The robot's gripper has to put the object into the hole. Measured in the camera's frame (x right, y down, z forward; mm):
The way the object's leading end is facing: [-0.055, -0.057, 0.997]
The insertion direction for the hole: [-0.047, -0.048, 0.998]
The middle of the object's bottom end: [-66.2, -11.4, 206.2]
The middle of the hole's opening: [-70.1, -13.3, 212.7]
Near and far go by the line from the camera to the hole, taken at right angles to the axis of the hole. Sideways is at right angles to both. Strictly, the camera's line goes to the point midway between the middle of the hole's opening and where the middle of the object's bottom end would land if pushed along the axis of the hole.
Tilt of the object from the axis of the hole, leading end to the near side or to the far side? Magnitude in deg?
0°
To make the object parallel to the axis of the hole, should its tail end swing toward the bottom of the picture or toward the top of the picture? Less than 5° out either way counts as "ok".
ok
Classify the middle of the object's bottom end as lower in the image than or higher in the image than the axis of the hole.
lower
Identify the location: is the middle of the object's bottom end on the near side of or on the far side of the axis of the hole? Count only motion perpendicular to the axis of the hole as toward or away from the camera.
near side
